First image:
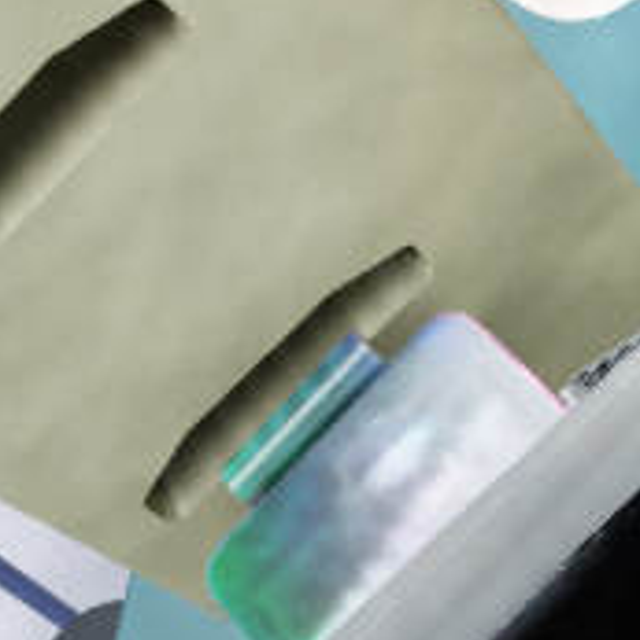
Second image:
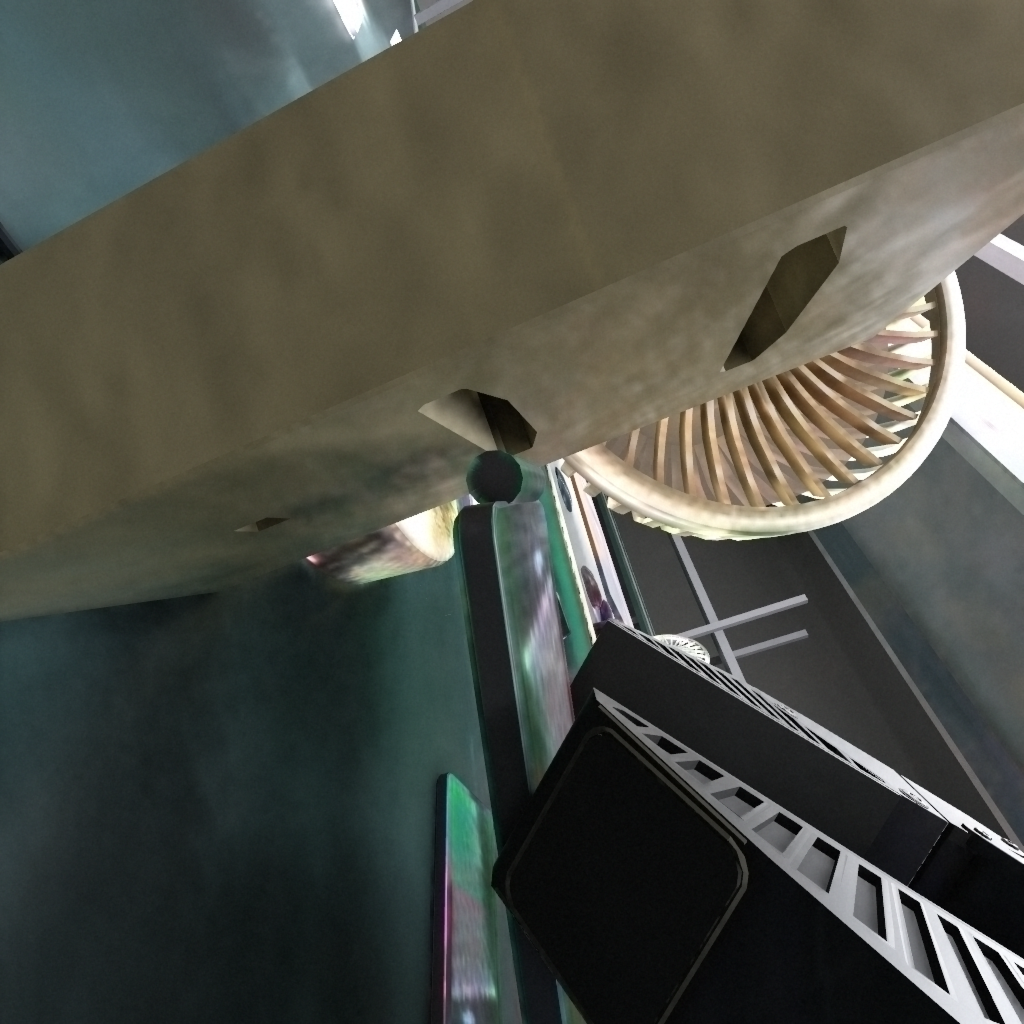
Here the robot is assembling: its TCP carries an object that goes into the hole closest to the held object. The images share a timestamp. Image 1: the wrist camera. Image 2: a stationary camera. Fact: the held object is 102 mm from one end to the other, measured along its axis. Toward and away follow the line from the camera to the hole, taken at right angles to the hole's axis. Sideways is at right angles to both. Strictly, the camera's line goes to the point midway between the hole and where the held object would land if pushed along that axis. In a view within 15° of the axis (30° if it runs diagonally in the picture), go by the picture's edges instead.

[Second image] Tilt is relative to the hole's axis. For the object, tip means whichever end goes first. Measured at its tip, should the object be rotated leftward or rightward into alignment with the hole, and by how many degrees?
Leftward, 11°

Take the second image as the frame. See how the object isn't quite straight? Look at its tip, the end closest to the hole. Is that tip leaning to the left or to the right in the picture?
Right

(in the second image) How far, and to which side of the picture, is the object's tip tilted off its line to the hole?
11° to the right

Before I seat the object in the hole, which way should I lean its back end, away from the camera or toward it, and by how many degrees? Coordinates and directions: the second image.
Toward the camera, by 6 degrees.

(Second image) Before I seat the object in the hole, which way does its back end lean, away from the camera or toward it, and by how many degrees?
Away from the camera, by 6 degrees.
